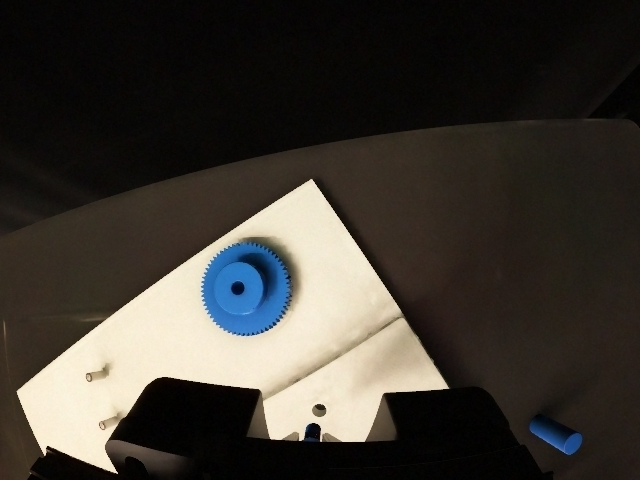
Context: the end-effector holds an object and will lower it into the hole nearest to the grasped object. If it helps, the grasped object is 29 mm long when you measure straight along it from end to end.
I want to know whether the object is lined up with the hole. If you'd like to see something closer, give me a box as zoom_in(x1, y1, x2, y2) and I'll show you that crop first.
zoom_in(260, 370, 360, 470)
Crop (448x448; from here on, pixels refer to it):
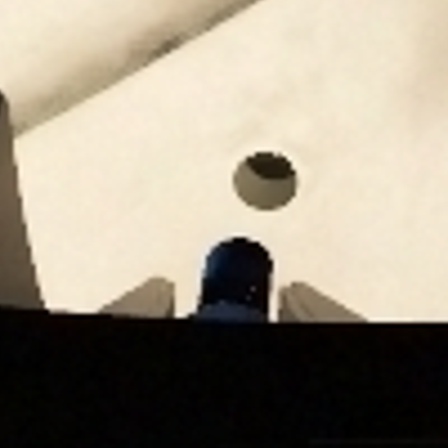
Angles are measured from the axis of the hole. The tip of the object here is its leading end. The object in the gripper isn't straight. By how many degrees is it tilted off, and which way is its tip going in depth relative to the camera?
6°, tip toward the camera
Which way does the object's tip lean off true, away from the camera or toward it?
Toward
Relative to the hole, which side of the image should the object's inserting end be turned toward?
Right
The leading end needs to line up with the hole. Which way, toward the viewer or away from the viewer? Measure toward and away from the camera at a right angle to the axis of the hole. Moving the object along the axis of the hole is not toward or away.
toward
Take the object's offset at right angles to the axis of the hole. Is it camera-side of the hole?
No.
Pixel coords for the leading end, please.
[239, 263]
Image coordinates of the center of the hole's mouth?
[265, 181]
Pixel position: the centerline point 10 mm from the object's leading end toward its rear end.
[234, 303]
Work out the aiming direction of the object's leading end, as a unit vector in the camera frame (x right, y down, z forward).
[0.04, 0.08, 1.00]
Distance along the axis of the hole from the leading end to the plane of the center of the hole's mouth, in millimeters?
28.9 mm
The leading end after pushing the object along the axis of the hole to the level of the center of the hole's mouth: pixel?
[261, 191]
